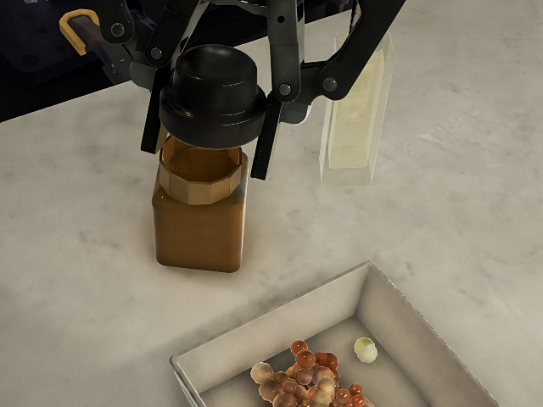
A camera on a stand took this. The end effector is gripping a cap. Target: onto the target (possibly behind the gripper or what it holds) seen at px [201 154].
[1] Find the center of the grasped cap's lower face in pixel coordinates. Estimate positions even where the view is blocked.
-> (212, 122)
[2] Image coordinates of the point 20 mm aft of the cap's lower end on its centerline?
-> (214, 84)
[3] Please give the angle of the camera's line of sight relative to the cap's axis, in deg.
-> 54
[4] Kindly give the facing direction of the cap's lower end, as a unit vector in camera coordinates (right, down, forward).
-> [-0.09, 0.75, 0.65]
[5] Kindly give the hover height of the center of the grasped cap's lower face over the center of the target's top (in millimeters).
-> 24
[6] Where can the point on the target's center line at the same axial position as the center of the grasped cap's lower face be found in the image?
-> (202, 115)
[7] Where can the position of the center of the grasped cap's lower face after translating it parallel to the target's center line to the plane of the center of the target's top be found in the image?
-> (210, 160)
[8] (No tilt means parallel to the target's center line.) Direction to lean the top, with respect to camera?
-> Toward the camera.
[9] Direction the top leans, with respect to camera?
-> Away from the camera.
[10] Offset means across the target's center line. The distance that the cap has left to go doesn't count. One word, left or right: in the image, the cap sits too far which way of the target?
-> right
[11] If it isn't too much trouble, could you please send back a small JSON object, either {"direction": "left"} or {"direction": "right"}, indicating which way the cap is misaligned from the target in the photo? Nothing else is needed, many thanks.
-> {"direction": "right"}
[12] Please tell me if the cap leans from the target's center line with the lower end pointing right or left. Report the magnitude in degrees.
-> 1° left
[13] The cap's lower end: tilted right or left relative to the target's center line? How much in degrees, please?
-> 1° left
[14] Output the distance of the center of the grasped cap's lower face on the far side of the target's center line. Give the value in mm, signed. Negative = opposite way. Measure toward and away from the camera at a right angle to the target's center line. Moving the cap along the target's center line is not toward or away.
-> -4
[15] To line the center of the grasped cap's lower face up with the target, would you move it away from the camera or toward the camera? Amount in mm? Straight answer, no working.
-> 4 mm away
